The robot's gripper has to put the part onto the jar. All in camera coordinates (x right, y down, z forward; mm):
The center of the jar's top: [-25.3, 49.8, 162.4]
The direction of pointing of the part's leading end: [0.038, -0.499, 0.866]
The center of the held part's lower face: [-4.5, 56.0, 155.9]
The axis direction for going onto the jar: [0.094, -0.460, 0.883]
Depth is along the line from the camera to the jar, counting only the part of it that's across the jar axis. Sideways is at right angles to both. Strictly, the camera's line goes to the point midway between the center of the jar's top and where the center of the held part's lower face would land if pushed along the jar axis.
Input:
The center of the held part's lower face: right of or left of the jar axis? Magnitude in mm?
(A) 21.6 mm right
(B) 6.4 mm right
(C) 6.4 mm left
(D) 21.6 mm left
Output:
A
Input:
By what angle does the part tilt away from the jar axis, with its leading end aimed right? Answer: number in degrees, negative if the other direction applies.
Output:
-4
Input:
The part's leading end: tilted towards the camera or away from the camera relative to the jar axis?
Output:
Towards
